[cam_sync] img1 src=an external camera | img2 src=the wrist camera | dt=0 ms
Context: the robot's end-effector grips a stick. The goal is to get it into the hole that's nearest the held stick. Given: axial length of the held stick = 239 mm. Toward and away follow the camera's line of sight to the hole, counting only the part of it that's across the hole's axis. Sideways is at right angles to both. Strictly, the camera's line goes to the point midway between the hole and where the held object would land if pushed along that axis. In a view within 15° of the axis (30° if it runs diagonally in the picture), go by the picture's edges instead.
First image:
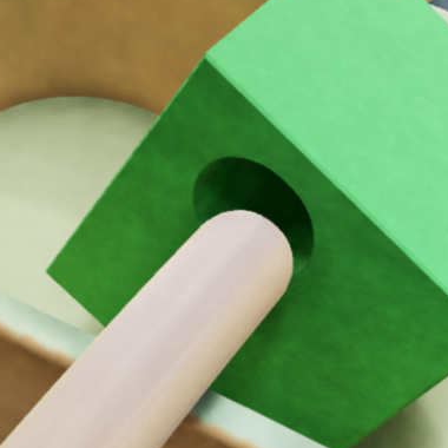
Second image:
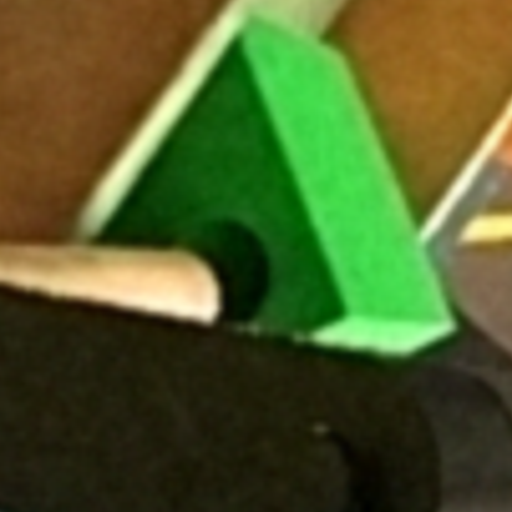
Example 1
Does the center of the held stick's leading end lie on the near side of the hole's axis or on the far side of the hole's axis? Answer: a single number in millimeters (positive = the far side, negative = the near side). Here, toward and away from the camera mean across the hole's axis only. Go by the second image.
1.1

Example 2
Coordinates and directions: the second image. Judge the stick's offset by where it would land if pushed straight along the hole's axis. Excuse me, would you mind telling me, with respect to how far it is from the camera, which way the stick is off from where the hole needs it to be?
Too far from the camera

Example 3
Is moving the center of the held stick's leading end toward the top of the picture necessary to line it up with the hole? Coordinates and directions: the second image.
yes

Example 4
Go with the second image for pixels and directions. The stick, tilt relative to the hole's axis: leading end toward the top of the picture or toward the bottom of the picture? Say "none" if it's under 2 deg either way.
up

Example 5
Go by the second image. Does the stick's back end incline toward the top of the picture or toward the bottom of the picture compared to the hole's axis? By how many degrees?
down, 4.6 deg
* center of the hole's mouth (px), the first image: [252, 219]
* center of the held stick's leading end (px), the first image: [255, 244]
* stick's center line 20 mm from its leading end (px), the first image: [193, 321]
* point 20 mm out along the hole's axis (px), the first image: [182, 292]
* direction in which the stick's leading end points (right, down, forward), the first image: [0.39, -0.61, 0.69]
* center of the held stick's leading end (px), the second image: [188, 296]
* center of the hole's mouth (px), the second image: [215, 278]
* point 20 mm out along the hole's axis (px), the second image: [151, 268]
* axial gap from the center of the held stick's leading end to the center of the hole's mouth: 5.9 mm
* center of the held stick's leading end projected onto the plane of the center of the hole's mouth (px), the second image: [206, 298]
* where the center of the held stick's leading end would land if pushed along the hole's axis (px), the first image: [275, 223]
